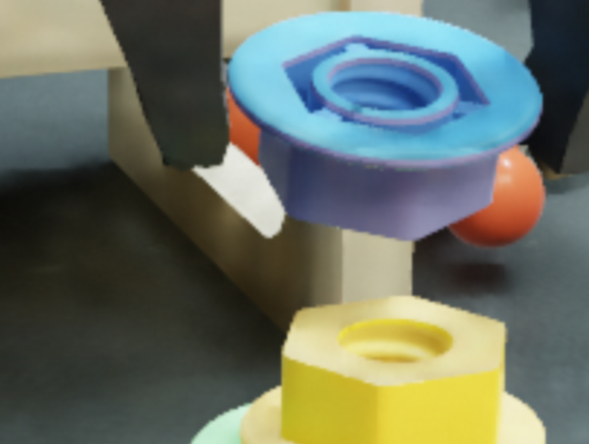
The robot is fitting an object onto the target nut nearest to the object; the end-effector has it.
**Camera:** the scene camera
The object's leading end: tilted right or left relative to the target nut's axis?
Left
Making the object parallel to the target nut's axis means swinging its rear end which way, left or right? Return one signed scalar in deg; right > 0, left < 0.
-4.4
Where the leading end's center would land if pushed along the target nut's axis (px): (370, 307)
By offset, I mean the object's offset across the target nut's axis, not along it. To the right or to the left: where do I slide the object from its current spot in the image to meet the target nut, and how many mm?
To the right, 3 mm
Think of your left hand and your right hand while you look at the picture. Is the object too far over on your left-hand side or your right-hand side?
It's too far over on the left-hand side.
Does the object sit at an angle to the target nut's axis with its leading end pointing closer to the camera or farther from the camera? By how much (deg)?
Farther, 10.5°
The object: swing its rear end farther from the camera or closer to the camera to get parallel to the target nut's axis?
Farther
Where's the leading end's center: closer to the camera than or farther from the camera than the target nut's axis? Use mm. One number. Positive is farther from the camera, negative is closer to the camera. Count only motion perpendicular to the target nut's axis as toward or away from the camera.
9
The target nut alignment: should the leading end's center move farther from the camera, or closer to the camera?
Closer
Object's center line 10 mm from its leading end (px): (383, 101)
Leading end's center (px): (373, 180)
